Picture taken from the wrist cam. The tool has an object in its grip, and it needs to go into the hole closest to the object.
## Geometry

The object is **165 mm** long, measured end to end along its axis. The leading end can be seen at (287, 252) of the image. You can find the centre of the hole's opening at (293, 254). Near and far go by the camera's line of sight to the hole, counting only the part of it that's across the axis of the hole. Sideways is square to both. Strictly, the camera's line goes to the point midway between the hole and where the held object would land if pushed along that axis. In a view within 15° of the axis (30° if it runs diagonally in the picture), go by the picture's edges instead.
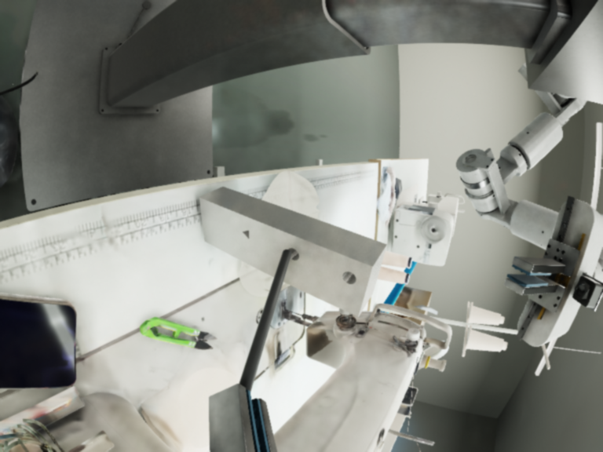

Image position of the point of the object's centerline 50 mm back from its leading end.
(271, 301)

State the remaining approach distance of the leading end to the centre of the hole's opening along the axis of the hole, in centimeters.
0.23 cm

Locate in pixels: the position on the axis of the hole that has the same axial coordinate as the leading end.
(291, 255)

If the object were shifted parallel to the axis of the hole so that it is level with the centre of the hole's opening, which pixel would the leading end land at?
(288, 251)

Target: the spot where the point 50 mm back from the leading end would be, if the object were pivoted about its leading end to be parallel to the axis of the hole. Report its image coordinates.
(244, 287)

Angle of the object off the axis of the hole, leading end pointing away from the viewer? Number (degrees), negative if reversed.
10

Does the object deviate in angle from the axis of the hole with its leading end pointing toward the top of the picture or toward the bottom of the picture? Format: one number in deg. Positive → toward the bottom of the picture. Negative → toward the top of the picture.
-21

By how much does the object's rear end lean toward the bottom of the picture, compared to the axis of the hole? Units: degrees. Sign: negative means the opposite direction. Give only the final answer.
21

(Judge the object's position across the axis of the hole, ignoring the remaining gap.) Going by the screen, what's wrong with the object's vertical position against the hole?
It's high
